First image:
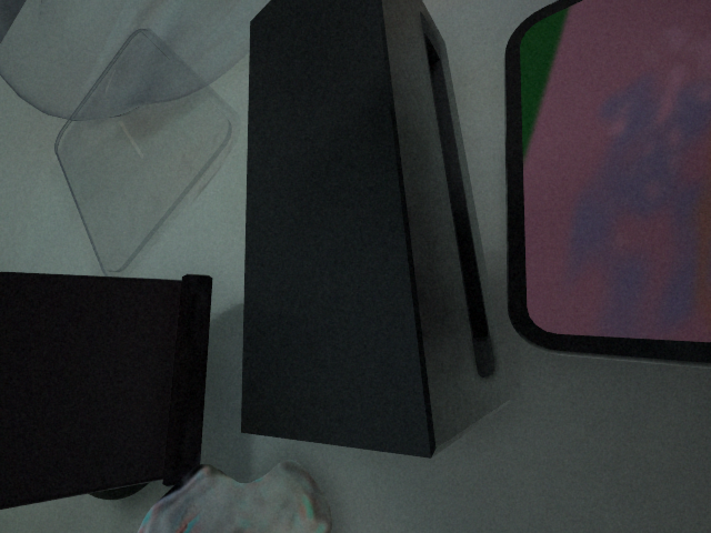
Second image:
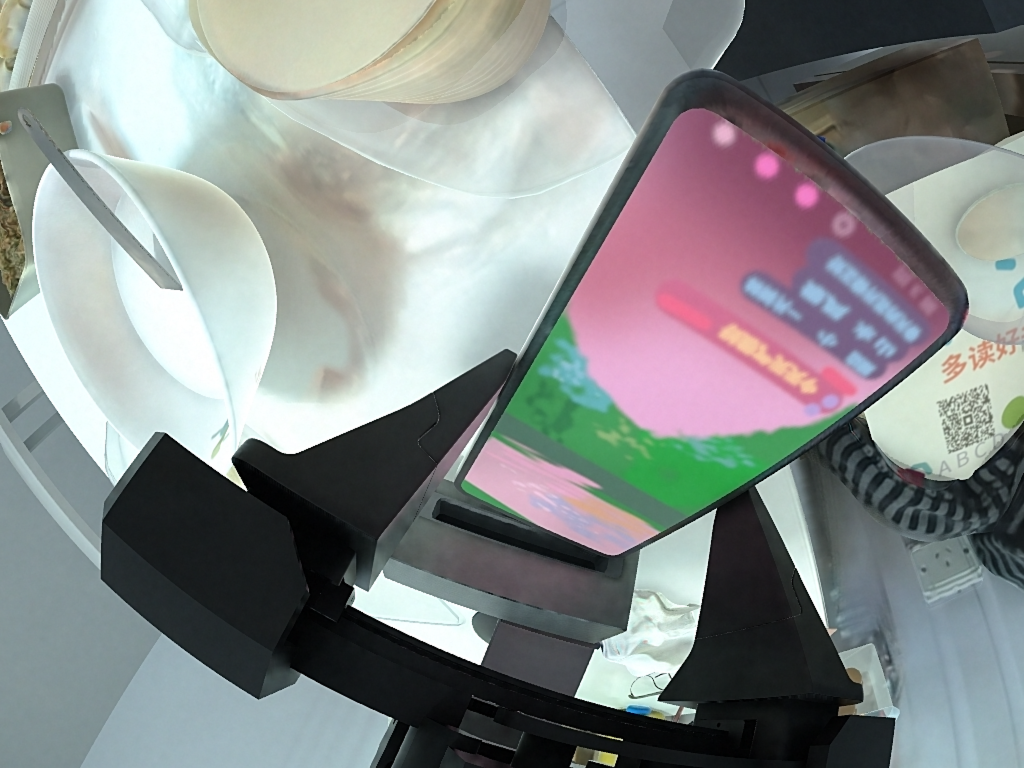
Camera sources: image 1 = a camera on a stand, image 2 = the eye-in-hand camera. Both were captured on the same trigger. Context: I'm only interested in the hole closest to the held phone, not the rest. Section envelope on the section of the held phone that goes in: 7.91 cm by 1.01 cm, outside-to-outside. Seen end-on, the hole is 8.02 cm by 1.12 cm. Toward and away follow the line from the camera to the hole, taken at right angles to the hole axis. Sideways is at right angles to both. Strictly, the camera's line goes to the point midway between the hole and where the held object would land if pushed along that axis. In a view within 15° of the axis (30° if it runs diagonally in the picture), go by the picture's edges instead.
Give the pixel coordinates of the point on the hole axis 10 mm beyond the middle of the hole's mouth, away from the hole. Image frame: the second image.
x=527, y=528
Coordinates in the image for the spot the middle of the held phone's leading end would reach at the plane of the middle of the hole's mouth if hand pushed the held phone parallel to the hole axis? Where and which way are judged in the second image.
x=532, y=528
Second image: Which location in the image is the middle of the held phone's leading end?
x=538, y=519
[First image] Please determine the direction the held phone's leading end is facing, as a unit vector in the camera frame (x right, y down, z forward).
[-0.79, 0.06, 0.61]
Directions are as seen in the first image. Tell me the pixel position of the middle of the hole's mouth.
x=454, y=173
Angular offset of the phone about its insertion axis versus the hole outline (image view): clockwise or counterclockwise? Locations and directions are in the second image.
clockwise
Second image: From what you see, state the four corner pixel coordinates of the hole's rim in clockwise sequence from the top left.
x=439, y=495, x=610, y=550, x=605, y=573, x=430, y=517
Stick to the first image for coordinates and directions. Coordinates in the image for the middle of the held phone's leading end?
x=508, y=178
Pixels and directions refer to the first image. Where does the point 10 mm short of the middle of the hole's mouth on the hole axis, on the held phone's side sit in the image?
x=496, y=156
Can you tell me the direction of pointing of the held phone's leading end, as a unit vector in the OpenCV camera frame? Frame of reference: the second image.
[-0.32, 0.56, 0.77]
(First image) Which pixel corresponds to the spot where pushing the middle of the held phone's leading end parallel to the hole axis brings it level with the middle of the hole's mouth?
x=463, y=193
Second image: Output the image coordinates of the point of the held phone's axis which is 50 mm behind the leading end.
x=593, y=470
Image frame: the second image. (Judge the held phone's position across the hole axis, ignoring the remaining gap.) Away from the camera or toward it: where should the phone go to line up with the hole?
Toward it
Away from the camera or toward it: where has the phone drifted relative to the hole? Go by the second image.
Away from it
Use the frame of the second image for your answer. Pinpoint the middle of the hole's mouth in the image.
x=522, y=536
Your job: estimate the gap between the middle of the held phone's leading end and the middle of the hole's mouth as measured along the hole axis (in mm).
10.7 mm
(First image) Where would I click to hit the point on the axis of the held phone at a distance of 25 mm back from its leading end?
x=651, y=147
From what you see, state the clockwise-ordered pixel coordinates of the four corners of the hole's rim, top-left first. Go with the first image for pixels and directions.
x=423, y=30, x=440, y=58, x=489, y=340, x=474, y=341
